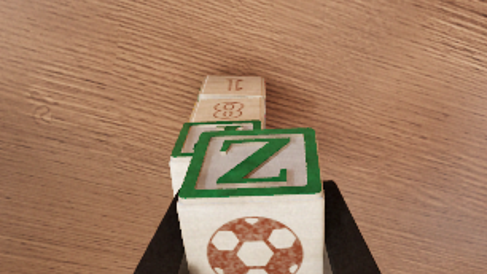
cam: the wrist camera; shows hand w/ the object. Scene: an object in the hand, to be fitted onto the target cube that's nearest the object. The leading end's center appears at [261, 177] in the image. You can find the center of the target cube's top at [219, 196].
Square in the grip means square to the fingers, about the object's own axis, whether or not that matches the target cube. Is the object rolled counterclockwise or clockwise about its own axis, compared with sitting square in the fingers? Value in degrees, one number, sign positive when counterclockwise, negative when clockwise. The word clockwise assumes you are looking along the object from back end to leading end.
-1
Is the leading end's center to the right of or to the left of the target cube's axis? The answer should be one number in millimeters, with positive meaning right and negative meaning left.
+12.1
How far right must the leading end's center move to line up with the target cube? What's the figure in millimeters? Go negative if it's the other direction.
-12.1
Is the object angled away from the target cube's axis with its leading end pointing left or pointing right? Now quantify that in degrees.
3° right
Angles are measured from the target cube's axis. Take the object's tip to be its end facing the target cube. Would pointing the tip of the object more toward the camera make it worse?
Yes
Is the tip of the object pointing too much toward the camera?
Yes
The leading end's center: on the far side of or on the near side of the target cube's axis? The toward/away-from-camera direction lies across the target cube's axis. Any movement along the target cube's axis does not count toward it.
near side
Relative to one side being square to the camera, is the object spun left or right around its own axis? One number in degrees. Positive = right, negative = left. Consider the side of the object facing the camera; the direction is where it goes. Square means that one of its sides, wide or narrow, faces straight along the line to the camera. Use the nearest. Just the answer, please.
-8
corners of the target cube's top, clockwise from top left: [167, 158], [262, 154], [266, 231], [178, 236]
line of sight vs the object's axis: 33°
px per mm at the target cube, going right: 3.1
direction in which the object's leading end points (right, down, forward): [-0.02, -0.47, 0.88]
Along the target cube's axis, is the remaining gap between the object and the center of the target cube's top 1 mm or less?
no
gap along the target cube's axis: 22.0 mm
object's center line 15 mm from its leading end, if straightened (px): [262, 209]
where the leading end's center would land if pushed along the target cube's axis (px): [260, 142]
